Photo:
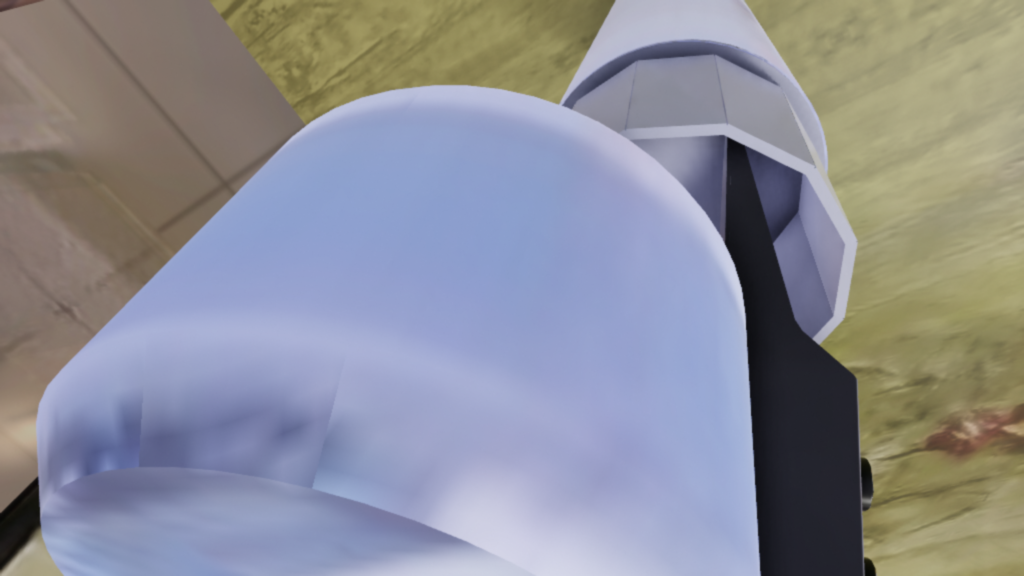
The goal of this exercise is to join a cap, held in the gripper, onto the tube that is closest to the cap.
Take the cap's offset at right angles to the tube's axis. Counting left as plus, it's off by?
21.4 mm
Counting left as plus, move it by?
-21.4 mm
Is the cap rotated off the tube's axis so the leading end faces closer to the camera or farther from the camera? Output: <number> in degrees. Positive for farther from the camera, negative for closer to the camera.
-7
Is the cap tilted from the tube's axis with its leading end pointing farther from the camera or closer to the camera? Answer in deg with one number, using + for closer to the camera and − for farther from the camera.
7
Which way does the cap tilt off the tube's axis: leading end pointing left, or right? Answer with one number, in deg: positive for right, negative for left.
1
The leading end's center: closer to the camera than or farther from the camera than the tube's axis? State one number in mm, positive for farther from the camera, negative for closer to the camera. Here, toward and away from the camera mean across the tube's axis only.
-7.8
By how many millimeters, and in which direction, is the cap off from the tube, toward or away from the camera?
7.8 mm toward the camera
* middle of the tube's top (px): (675, 281)
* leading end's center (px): (487, 311)
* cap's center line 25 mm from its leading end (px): (407, 525)
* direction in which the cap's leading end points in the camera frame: [0.22, -0.64, 0.73]
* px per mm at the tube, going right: 7.4
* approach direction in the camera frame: [0.20, -0.55, 0.81]
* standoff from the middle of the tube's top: 24.4 mm
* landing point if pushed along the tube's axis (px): (528, 207)
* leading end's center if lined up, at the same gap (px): (675, 403)
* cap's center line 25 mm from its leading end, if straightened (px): (410, 503)
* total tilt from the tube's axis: 7 degrees
